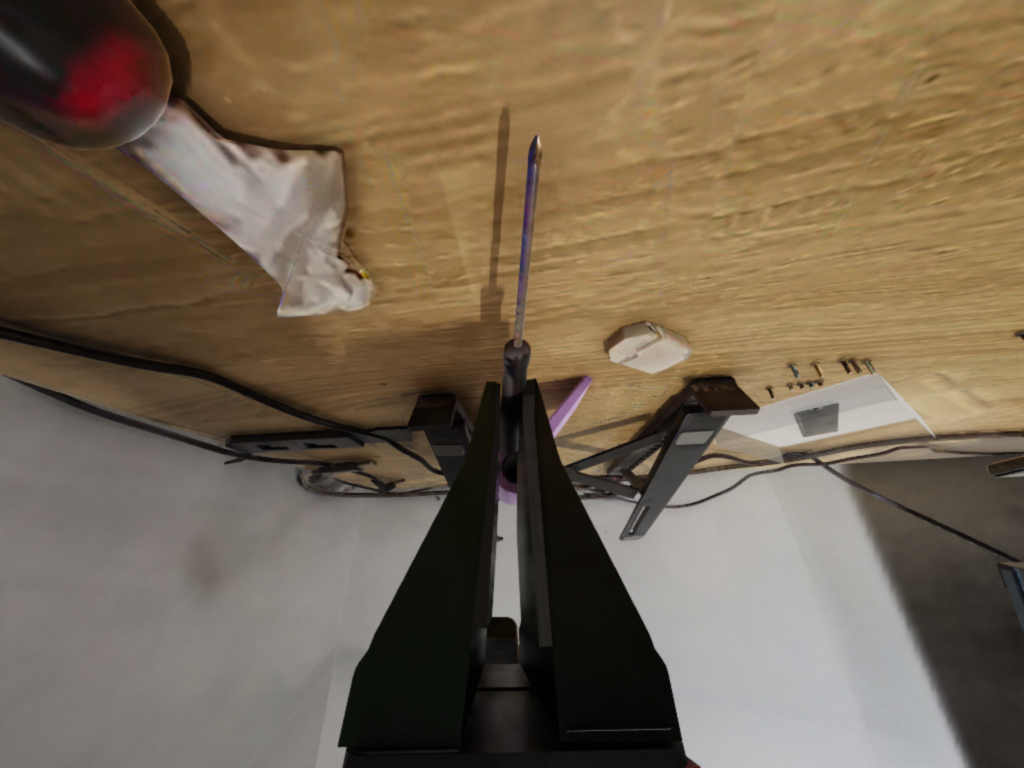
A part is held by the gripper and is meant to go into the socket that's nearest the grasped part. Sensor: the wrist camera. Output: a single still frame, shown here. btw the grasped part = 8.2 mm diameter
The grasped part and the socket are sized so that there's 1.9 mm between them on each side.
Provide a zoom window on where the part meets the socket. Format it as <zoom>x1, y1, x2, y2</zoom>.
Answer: <zoom>440, 390, 550, 500</zoom>
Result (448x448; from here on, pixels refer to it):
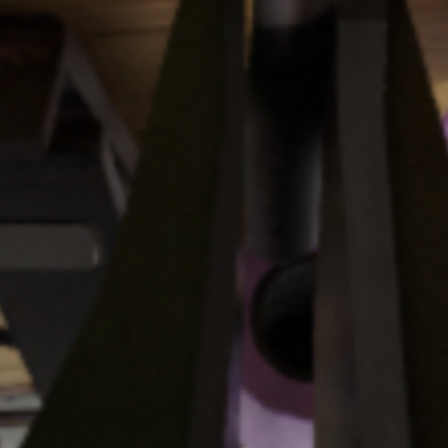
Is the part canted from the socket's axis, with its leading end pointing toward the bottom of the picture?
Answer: yes
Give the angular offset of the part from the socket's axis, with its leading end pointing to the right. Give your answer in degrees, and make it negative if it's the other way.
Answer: -1
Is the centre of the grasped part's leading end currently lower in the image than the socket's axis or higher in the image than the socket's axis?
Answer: higher
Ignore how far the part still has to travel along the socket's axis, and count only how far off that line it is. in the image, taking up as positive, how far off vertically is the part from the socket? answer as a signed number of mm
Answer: +5.1 mm
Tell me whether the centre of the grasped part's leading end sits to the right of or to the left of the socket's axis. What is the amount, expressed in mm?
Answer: 4.6 mm left
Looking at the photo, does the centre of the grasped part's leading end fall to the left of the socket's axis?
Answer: yes
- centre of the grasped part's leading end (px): (278,231)
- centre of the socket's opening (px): (315,315)
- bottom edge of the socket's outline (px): (315,371)
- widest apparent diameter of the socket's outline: 110 px
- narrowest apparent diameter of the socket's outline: 107 px
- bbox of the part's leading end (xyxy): [237, 196, 318, 268]
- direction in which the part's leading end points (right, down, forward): [-0.06, 0.64, 0.77]
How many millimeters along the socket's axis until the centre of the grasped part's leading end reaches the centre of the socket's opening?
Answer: Unclear from nearly end-on: about 12 to 28 mm. A look from the side would help.
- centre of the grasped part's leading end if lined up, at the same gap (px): (323,282)
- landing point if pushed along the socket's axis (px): (273,269)
